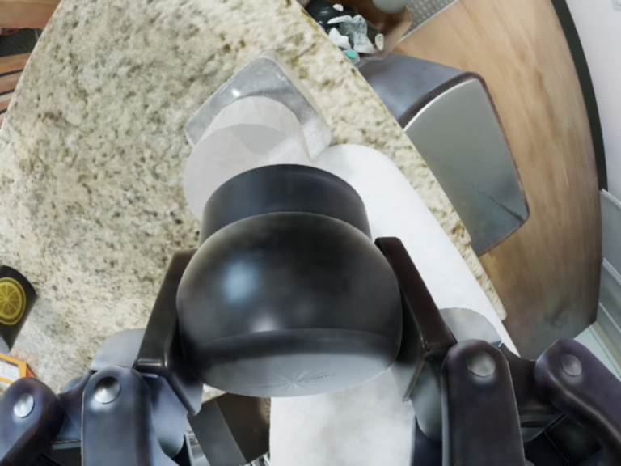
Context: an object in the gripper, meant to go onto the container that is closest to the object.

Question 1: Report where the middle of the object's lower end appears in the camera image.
[284, 229]

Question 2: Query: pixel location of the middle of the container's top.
[248, 188]

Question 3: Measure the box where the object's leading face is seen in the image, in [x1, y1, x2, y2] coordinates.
[201, 163, 366, 274]

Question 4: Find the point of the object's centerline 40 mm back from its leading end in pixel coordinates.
[292, 368]

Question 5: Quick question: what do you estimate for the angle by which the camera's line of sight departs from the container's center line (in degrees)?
28 degrees

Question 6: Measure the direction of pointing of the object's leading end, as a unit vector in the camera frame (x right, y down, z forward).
[-0.09, -0.76, 0.64]

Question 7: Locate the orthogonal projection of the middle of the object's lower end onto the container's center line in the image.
[245, 209]

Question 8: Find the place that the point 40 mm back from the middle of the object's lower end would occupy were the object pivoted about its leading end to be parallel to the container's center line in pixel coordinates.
[292, 348]

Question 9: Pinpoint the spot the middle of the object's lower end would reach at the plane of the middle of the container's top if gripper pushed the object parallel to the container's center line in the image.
[283, 207]

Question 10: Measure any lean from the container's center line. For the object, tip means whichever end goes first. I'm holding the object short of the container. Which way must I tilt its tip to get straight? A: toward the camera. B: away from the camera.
B

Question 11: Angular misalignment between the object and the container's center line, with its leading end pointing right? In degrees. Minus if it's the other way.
-1

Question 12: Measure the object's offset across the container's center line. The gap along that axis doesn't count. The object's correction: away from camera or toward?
Toward the camera.

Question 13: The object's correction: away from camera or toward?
Toward the camera.
